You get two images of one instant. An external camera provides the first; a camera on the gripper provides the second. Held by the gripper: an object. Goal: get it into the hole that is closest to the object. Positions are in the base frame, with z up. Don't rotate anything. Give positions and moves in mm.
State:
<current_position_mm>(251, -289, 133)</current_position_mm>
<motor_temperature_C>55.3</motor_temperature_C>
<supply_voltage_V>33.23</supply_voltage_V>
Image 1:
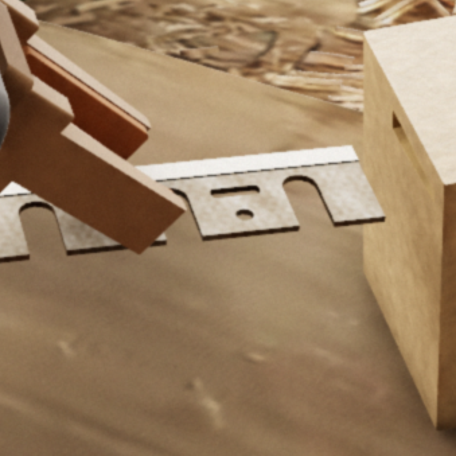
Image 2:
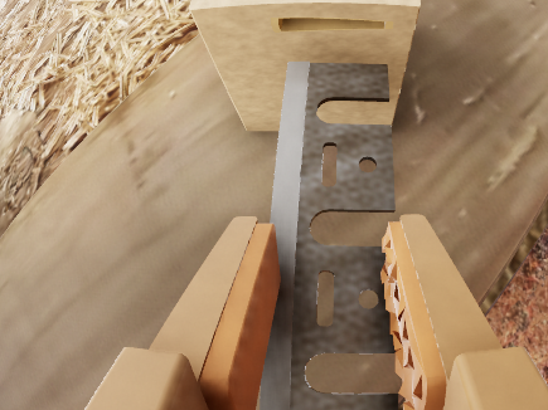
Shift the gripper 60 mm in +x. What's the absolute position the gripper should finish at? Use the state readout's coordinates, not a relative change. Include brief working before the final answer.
Now at (251, -289, 133)
Move by (60, 0, 0)
x: 251 + 60 = 311
y: -289 + 0 = -289
z: 133 + 0 = 133
Answer: (311, -289, 133)
